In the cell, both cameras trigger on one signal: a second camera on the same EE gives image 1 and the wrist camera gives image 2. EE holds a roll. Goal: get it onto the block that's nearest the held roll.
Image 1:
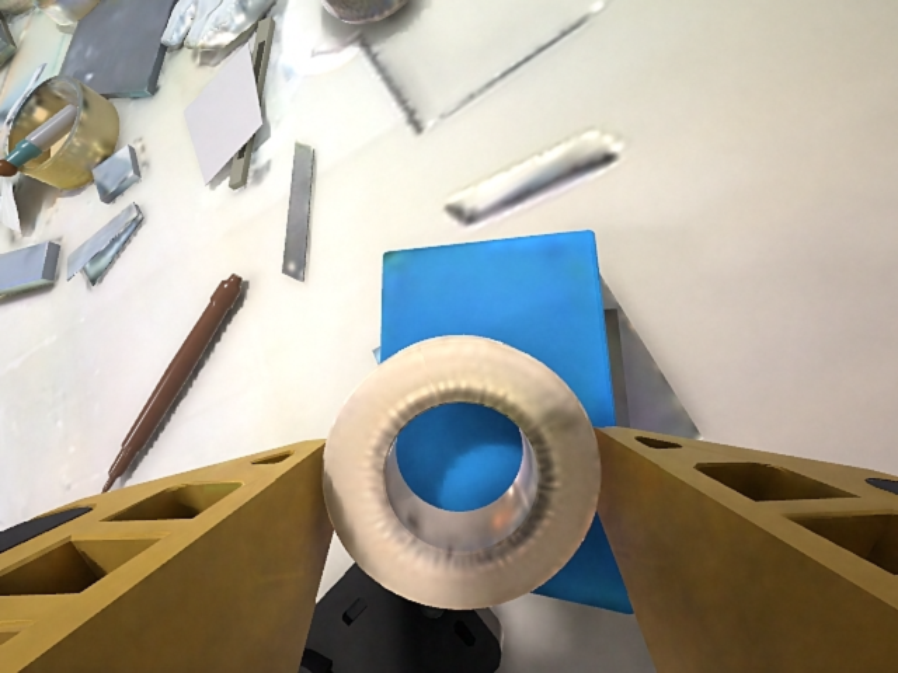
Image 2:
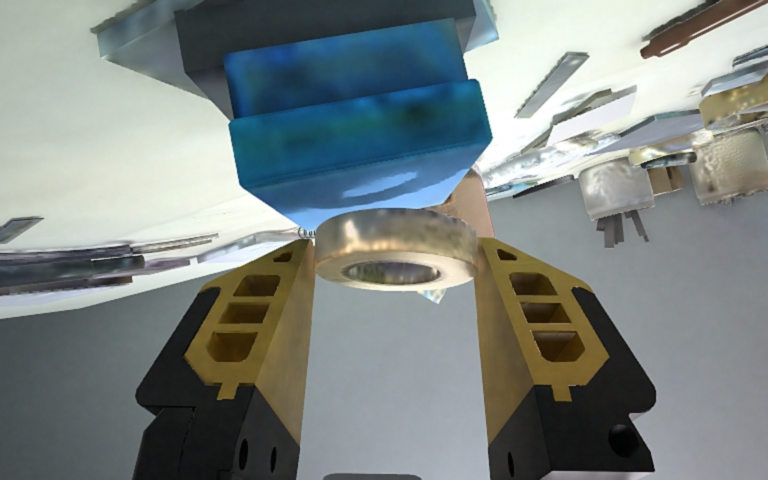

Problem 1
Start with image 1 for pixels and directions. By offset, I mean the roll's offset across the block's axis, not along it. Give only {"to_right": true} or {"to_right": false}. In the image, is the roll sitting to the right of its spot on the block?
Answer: {"to_right": false}
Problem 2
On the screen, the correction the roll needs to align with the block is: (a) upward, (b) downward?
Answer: (a) upward
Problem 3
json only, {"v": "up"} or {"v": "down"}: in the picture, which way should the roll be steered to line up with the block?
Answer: {"v": "up"}
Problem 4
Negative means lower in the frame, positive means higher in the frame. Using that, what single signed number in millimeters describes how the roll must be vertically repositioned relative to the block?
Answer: +10 mm
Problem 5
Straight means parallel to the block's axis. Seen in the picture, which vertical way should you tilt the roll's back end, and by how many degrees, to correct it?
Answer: Up, 12.2°
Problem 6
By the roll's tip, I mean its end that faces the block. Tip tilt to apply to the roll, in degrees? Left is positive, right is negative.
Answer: -13.5°
